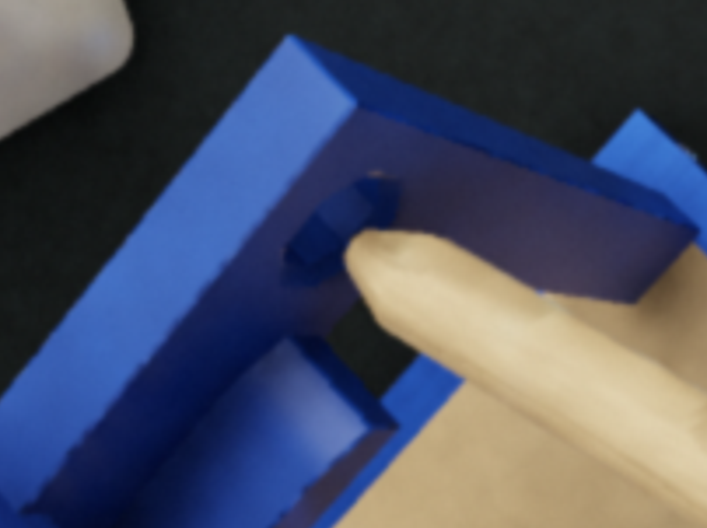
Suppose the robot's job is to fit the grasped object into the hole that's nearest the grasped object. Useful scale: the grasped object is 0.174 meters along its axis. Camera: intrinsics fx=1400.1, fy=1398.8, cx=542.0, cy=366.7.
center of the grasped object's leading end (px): (358, 248)
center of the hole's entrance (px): (340, 230)
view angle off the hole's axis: 66°
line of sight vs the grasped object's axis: 58°
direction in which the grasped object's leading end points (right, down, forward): [-0.79, -0.48, 0.39]
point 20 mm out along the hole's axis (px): (508, 408)
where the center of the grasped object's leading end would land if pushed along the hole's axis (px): (342, 231)
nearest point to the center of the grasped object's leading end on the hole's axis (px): (357, 247)
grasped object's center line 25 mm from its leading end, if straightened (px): (571, 475)
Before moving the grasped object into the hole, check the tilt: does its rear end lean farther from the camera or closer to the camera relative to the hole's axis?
closer
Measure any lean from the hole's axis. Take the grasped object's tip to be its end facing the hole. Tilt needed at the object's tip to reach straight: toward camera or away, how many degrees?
Toward, 10°
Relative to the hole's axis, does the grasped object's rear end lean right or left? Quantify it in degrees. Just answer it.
right, 13°
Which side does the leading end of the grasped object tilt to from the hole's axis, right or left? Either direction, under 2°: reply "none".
left
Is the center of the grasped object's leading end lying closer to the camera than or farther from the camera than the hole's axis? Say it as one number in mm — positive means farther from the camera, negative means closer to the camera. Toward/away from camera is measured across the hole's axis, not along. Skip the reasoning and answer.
0.3
